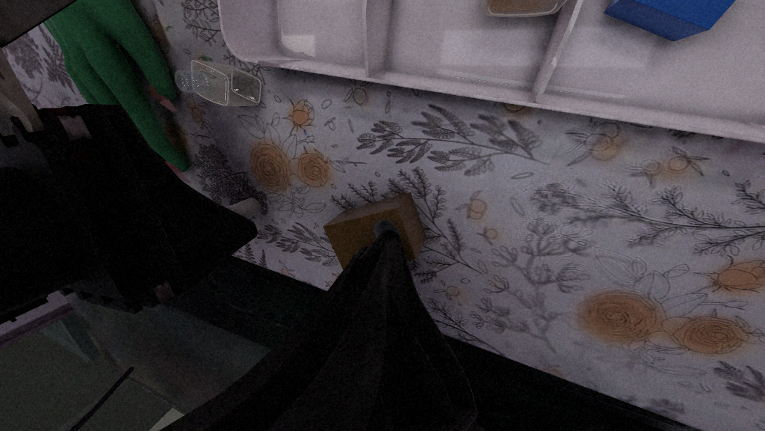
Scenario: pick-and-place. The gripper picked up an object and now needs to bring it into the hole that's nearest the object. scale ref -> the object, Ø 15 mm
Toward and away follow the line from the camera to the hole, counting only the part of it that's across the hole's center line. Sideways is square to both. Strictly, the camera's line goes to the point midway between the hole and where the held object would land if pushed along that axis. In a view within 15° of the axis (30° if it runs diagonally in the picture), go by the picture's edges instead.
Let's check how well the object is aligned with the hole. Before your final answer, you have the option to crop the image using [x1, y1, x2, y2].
[330, 180, 440, 290]
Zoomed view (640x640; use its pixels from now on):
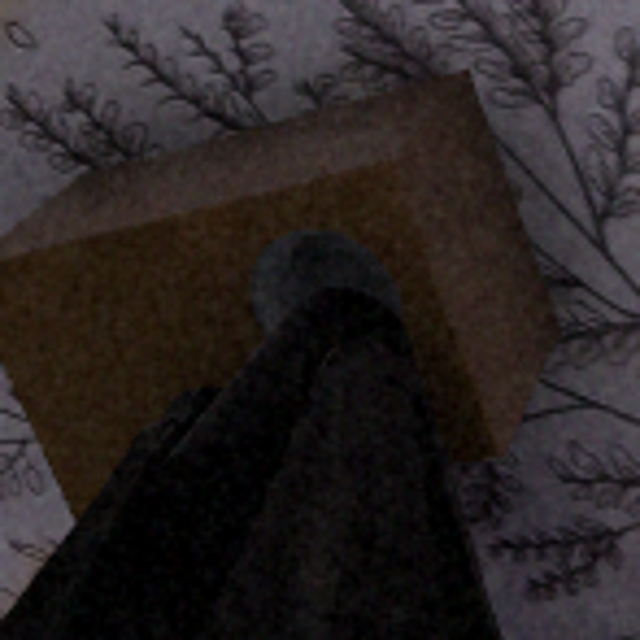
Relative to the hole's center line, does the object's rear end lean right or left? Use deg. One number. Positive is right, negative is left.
0
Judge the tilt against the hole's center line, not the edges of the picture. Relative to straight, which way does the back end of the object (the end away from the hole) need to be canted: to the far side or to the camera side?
Far side
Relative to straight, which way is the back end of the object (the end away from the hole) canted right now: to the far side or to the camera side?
Camera side
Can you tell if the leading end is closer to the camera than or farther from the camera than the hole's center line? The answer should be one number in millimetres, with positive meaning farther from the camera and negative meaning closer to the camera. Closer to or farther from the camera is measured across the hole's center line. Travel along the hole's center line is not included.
2.9
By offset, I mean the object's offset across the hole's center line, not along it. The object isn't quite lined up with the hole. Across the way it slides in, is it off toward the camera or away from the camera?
away
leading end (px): [345, 353]
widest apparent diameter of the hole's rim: 150 px
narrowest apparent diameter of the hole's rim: 124 px
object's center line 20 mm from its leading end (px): [286, 439]
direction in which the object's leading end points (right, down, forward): [0.30, -0.31, 0.90]
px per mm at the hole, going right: 9.6
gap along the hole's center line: 0.9 mm
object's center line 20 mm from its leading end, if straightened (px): [275, 453]
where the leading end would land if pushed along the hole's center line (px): [348, 349]
